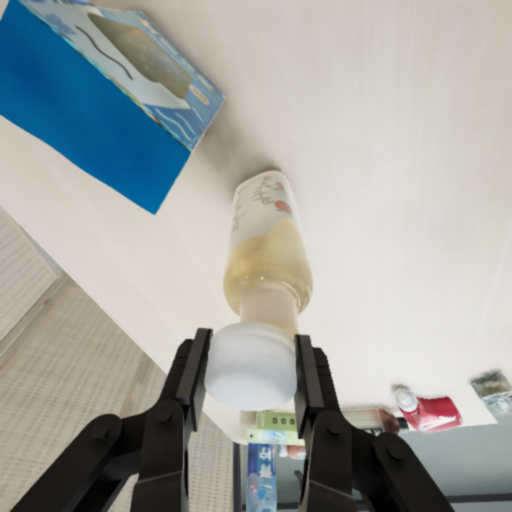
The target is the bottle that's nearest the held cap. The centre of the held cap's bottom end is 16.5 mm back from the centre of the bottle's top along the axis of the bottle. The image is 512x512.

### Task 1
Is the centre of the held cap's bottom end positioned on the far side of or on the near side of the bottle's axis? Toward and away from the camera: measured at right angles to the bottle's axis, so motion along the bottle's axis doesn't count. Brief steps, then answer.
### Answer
Leading end at (252, 348), bottle at (268, 339)
Gap along the axis ≈ 16.5 mm
Pushed straight on, it lands at (253, 320)
Its miss has a component of 18.8 px to the near side
Scale that way ≈ 1.13 px/mm
Offset = 18.8 / 1.13 = 16.6 mm
Answer: Near side
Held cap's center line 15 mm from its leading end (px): (250, 378)
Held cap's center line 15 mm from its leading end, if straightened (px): (251, 378)
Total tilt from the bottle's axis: 1°
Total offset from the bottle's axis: 18.7 mm
